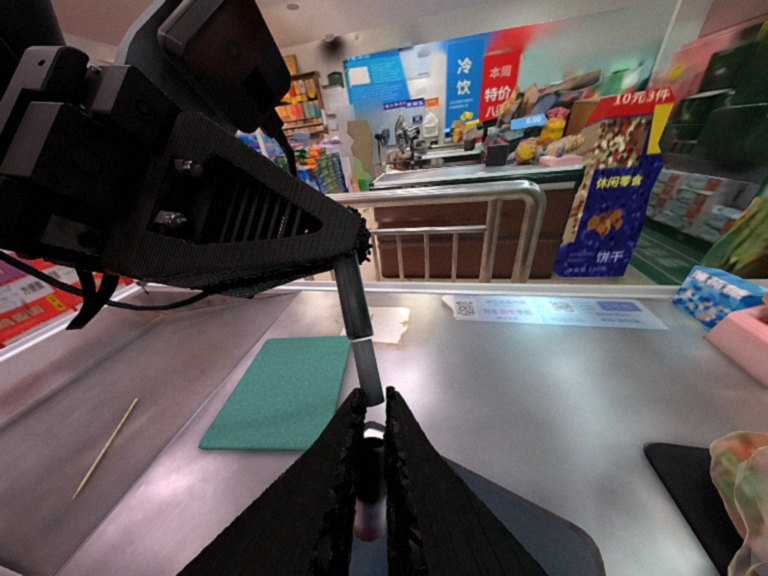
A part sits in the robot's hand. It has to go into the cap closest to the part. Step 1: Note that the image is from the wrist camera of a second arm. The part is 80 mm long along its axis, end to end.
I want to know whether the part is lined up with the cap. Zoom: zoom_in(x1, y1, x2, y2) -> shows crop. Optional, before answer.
zoom_in(290, 320, 440, 470)
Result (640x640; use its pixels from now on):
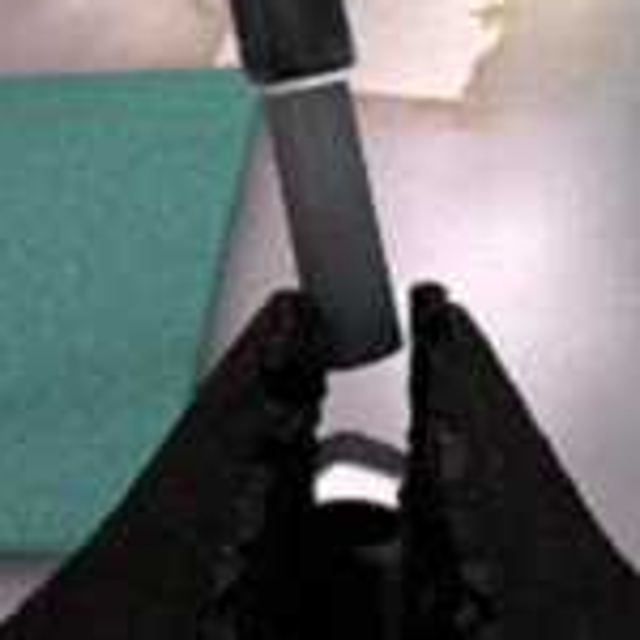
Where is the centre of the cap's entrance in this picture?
(351, 522)
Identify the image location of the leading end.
(360, 355)
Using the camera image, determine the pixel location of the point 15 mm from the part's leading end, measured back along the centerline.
(324, 180)
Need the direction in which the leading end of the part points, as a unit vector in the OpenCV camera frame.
[0.22, 0.96, -0.19]
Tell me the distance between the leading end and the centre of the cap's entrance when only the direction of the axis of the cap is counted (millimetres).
12
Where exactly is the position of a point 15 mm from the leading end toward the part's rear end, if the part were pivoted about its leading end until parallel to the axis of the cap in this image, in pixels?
(367, 176)
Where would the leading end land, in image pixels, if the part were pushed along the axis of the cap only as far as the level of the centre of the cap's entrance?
(354, 504)
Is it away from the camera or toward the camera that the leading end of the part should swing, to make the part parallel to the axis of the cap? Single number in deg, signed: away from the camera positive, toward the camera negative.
1
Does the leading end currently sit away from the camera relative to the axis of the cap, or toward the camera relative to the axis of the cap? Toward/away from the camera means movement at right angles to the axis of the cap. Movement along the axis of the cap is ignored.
away
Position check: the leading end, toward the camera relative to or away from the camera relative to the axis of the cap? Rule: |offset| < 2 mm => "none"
away
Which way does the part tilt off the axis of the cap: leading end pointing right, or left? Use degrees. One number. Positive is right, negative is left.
15
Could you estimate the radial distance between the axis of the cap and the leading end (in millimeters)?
4
